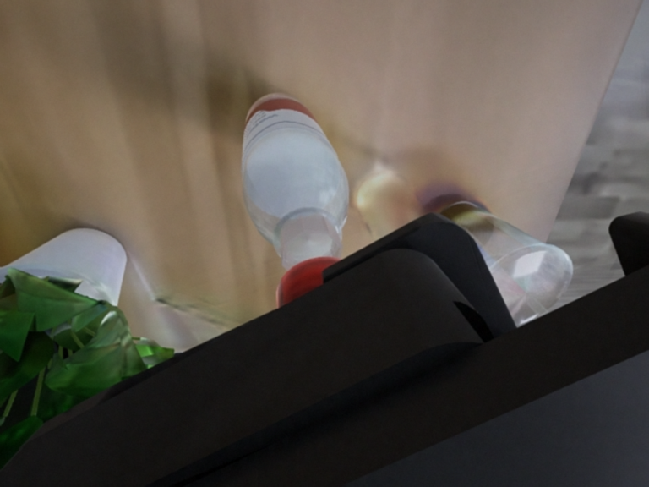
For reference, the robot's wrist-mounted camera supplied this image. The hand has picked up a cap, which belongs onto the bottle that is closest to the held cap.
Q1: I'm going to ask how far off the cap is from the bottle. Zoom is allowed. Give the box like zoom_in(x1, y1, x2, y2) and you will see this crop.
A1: zoom_in(250, 200, 400, 350)
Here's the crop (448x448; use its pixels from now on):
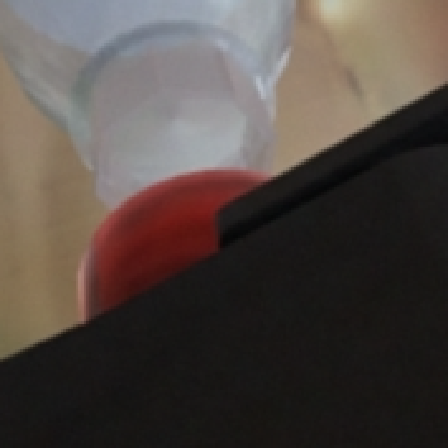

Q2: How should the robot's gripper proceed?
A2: Move the cap 2.1 mm away from the camera. Then guide it straight on.

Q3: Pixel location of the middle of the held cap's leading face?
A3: (214, 278)

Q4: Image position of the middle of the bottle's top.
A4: (186, 167)

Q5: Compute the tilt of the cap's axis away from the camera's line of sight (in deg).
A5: 41°

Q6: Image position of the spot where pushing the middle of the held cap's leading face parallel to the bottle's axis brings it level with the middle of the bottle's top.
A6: (182, 155)
